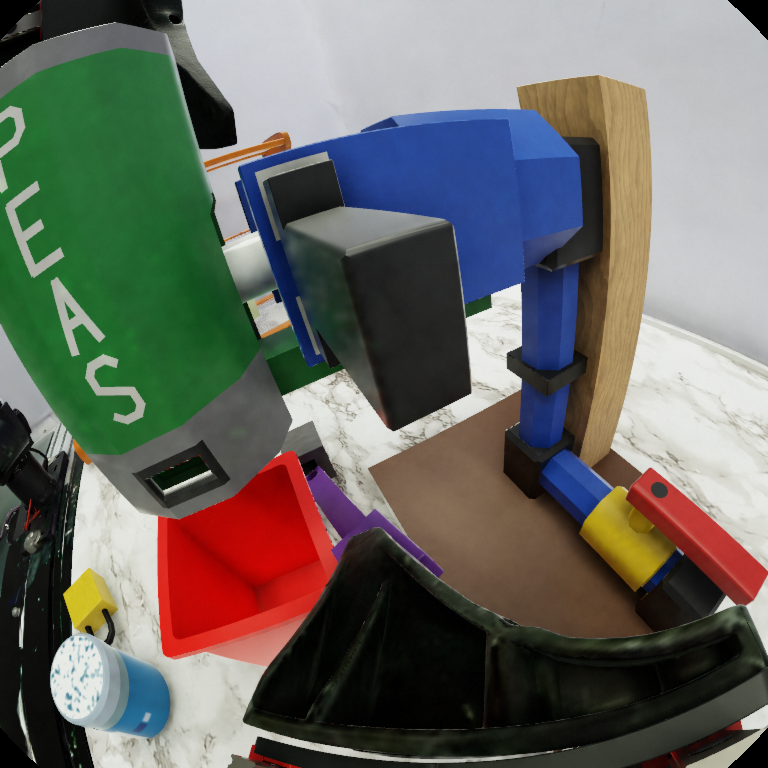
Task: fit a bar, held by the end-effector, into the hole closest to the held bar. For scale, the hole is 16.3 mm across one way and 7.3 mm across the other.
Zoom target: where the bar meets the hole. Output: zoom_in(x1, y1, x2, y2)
zoom_in(260, 430, 360, 530)
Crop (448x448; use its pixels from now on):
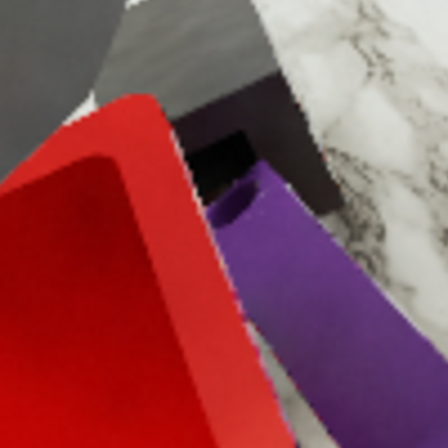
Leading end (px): (232, 199)
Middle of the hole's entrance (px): (204, 171)
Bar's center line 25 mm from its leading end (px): (277, 257)
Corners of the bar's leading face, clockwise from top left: (189, 220), (256, 158), (275, 179), (209, 240)
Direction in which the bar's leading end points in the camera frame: [-0.42, -0.07, 0.90]
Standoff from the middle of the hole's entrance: 7.8 mm
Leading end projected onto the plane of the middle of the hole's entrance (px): (226, 177)
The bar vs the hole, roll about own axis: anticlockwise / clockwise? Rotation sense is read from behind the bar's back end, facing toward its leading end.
Anticlockwise
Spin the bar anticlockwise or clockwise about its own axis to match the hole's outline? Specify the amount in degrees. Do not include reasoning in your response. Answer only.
15 deg clockwise
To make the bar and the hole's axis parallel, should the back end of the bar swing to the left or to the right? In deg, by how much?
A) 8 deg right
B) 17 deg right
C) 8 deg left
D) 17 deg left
C
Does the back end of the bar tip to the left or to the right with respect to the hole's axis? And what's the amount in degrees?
8 deg right
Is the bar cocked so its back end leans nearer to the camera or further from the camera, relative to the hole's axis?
Nearer
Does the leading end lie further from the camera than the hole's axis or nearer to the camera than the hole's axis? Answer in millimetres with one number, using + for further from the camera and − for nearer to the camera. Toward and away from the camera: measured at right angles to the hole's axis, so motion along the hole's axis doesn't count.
2.1
